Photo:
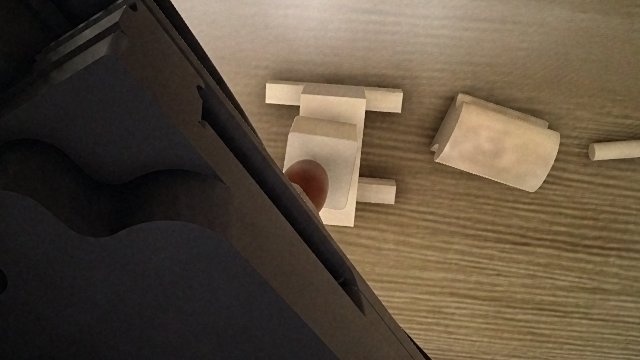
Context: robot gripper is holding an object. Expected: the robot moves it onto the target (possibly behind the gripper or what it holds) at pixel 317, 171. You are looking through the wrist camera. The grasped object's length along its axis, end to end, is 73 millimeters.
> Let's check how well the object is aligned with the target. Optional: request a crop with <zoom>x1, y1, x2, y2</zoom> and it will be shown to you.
<zoom>230, 80, 390, 240</zoom>
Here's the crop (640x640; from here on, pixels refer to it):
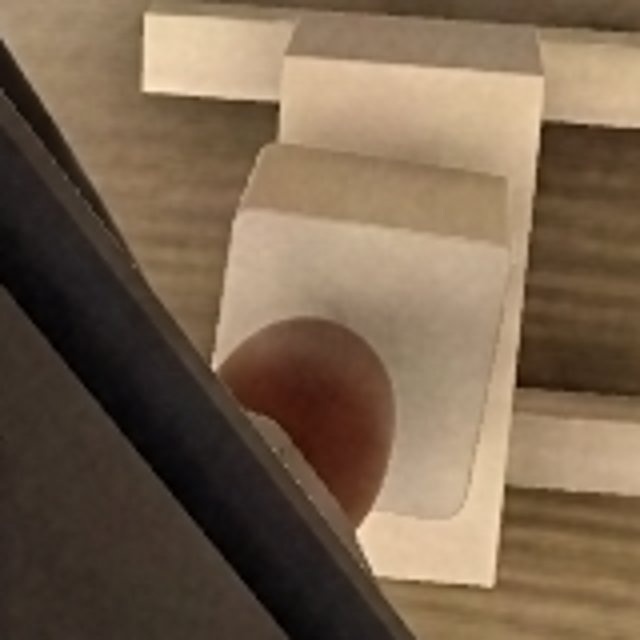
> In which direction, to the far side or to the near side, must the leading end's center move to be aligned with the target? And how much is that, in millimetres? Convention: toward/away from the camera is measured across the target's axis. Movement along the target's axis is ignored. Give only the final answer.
3 mm to the near side
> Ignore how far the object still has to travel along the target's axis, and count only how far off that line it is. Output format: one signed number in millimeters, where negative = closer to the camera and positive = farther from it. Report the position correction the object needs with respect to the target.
-3
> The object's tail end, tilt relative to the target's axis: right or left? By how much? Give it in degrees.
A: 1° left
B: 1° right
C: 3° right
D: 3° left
D
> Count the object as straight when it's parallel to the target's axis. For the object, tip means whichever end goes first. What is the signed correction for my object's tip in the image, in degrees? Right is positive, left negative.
-3°
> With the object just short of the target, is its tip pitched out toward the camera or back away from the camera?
Back away from the camera
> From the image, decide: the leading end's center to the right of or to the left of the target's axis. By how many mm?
4 mm left
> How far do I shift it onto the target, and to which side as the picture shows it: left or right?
4 mm to the right
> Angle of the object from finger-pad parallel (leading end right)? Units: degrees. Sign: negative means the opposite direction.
0
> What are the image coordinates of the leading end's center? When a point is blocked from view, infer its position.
(310, 394)
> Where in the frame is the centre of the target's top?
(351, 367)
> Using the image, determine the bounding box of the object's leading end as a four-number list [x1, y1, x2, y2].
[228, 313, 393, 473]
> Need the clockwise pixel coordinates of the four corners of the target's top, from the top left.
(236, 200), (515, 247), (461, 527), (195, 483)
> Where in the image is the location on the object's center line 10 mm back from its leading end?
(299, 421)
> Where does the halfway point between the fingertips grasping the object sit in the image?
(173, 530)
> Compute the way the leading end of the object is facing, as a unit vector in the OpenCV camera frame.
[0.09, -0.27, 0.96]
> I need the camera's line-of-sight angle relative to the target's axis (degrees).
19
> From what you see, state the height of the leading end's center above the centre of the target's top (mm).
2
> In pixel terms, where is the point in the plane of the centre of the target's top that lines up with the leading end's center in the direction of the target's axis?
(311, 388)
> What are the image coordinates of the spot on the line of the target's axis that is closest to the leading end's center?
(350, 373)
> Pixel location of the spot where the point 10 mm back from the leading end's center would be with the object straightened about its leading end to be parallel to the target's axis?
(303, 429)
